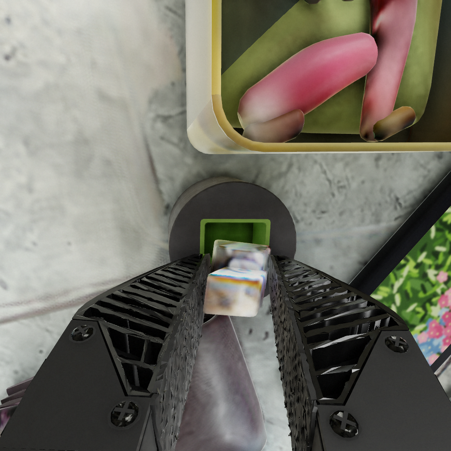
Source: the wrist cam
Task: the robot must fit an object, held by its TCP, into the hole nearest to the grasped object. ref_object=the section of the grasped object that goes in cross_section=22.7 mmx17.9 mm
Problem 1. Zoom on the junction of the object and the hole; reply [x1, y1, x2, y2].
[150, 210, 290, 350]
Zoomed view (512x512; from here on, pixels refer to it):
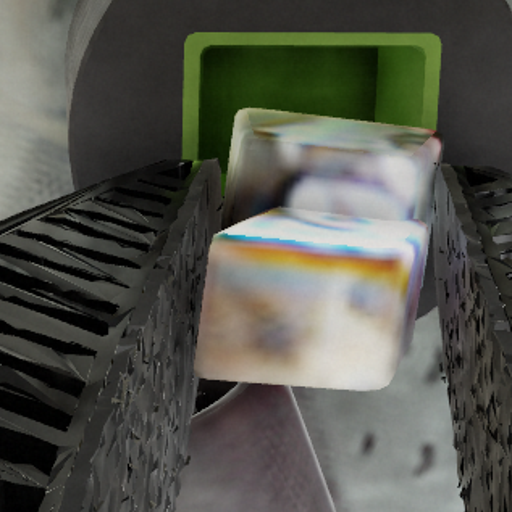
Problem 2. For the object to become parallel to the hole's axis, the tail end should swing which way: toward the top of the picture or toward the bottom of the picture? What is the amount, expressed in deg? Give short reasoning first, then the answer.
Leading end at [328, 198]
30 mm back along its center line: [376, 280]
If it were straight, that would be at [406, 306]
The difference has a component of 27.3 px toward the top of the picture
At about 11.28 px/mm, that's 27.3 / 11.28 = 2.4 mm
Its tail end leans asin(2.4 / 30) = 5° that way, so its leading end points toward the bottom of the picture
So: down, 5°
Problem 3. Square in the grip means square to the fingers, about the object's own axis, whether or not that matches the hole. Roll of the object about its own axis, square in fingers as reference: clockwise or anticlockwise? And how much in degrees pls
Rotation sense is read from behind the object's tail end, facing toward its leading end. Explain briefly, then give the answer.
Across its leading end, its midline runs from [225, 186] to [429, 210]
Square in the fingers, that would run from [224, 199] to [430, 197]
So it's rolled about 7° clockwise
So: clockwise, 7°
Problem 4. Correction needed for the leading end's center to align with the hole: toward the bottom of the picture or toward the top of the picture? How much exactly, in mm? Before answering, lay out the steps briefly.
Leading end at [328, 198], hole at [311, 135]
Gap along the axis ≈ 4.8 mm
Pushed straight in, it lands at [319, 185]
Its miss has a component of 50.1 px toward the bottom of the picture
Scale that way ≈ 8.71 px/mm
Offset = 50.1 / 8.71 = 5.8 mm
So: up, 5.8 mm
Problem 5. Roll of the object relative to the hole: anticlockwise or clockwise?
clockwise
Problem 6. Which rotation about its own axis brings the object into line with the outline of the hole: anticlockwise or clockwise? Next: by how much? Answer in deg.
anticlockwise, 6°
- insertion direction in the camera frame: [-0.18, -0.19, 0.97]
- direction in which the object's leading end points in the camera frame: [-0.09, -0.11, 0.99]
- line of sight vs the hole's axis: 19°
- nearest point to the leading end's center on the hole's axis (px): [320, 147]
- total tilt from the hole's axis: 7°
